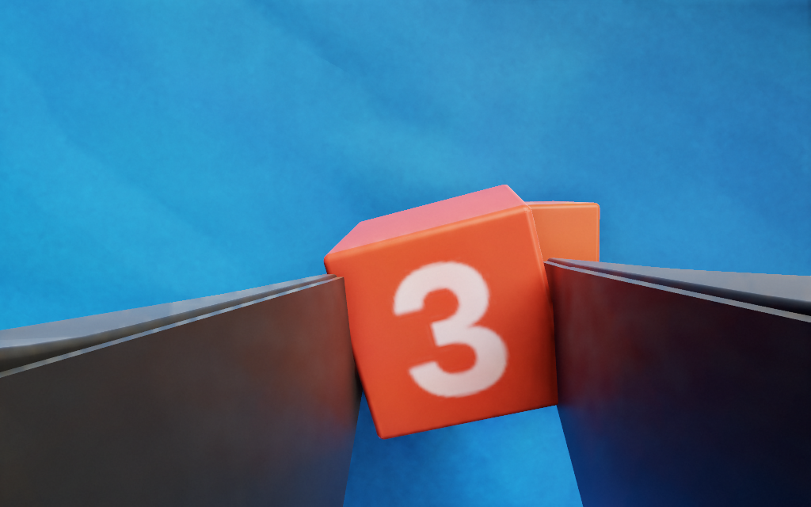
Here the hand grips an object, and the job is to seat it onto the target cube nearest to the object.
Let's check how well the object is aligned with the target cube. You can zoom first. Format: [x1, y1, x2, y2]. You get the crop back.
[170, 0, 630, 460]
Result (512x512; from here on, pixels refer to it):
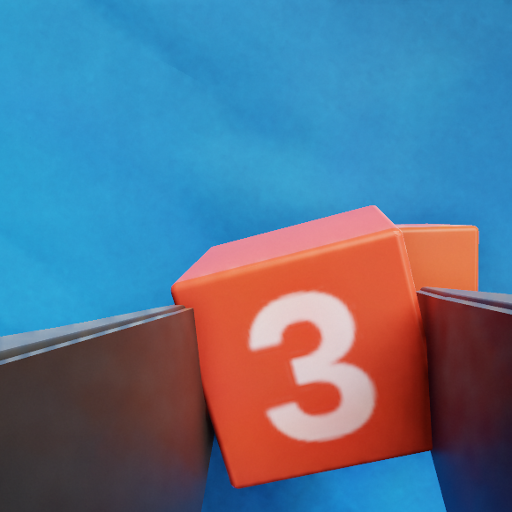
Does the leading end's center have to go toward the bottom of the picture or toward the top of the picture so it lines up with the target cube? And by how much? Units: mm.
down, 1.1 mm
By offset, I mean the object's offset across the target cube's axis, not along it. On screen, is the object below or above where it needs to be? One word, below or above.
above
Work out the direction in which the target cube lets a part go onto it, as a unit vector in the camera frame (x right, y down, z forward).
[-0.04, -0.11, 0.99]
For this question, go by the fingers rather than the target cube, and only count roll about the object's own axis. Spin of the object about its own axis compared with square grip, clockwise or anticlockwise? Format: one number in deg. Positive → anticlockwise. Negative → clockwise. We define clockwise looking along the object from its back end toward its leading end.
+10.6
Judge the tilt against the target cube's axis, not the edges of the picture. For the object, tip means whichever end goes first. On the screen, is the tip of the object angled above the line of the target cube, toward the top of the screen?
Yes
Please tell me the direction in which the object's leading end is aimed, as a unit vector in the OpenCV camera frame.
[0.09, -0.22, 0.97]
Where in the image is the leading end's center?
(312, 307)
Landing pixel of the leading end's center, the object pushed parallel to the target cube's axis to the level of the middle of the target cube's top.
(308, 302)
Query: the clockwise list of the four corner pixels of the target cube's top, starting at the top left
(318, 229), (481, 224), (479, 383), (321, 389)
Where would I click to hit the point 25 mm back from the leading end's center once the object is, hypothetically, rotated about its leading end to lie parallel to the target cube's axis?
(334, 335)
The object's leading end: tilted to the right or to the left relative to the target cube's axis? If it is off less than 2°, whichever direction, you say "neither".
right
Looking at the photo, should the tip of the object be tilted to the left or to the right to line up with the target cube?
To the left.
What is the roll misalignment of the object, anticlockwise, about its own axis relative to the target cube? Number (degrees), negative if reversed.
+13.6
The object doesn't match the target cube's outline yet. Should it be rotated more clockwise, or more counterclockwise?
It should be rotated more clockwise.
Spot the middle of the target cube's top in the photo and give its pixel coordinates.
(400, 307)
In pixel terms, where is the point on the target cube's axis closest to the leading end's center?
(408, 312)
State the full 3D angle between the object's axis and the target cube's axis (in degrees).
9.6°
